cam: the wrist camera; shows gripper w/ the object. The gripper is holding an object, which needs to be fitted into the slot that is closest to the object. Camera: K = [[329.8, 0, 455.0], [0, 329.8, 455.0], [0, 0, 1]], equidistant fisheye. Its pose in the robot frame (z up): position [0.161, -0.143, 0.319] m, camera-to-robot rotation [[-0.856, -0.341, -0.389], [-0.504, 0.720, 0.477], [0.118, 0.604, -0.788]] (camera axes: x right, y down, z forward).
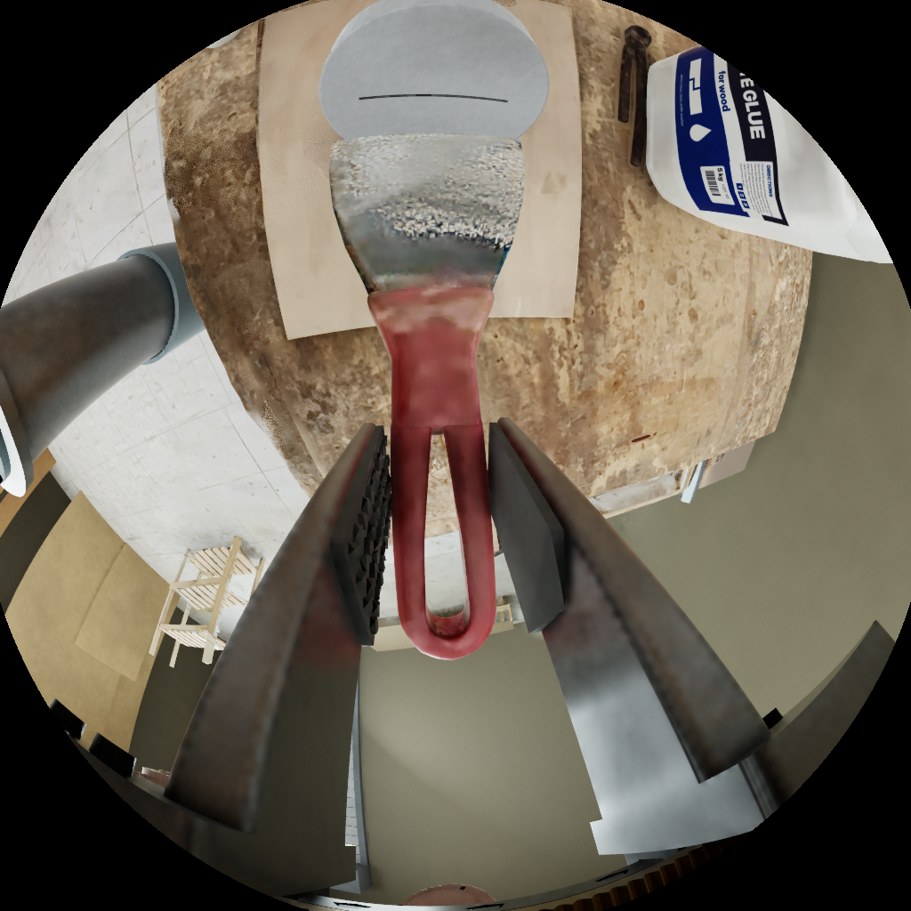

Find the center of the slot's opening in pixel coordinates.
(434, 95)
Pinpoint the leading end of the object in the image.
(426, 133)
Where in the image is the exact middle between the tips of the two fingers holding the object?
(438, 464)
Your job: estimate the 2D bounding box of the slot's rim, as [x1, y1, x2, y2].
[358, 94, 507, 101]
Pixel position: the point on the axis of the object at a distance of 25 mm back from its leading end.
(427, 165)
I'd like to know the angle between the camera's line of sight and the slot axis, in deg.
31.6
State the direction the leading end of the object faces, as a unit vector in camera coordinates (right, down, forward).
[-0.05, -1.00, 0.00]
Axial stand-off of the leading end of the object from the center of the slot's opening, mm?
58.9 mm
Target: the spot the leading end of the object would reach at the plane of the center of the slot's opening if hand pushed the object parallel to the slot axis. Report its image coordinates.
(426, 77)
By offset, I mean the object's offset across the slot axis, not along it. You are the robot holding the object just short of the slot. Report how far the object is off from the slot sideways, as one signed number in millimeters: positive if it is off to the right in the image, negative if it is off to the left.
-4.1 mm
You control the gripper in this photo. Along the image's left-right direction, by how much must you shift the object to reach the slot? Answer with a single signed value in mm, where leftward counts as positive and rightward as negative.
-4.1 mm
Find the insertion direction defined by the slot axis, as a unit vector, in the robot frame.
[0.41, -0.73, -0.55]
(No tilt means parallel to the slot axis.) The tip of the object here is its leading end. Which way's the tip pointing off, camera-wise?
Away from the camera.
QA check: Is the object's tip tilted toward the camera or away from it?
The tip is tilted 4.2° away from the camera.
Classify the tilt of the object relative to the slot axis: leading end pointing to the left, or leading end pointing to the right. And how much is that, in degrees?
0.1° right
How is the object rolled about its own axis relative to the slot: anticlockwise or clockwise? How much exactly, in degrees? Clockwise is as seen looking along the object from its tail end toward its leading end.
1.4° anticlockwise
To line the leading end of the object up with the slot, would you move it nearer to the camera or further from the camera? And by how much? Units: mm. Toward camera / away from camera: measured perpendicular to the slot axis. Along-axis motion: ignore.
14.0 mm further
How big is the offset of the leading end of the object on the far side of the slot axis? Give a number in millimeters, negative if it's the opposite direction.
-14.0
